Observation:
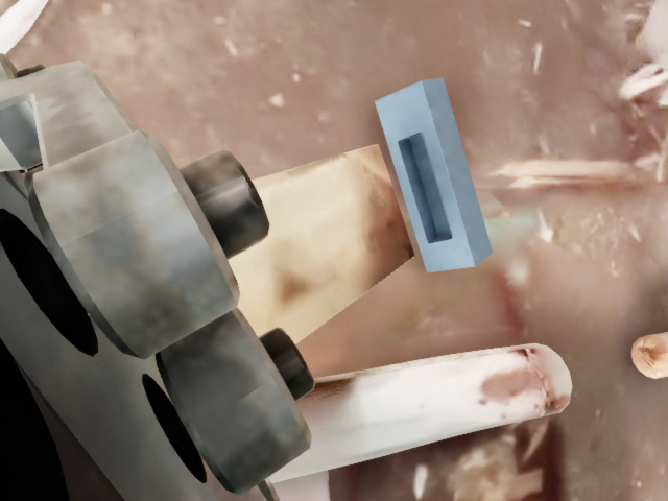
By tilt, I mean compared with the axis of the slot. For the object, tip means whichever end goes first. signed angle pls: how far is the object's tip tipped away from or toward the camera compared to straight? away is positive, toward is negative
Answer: +7°
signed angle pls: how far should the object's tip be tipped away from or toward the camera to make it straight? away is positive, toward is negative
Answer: -7°
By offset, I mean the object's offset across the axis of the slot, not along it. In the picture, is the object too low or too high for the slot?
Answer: It's too high in the picture.
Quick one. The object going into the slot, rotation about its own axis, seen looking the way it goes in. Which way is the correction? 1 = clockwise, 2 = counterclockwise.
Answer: 1
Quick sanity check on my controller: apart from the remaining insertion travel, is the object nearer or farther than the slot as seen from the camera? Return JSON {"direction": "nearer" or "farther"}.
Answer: {"direction": "farther"}
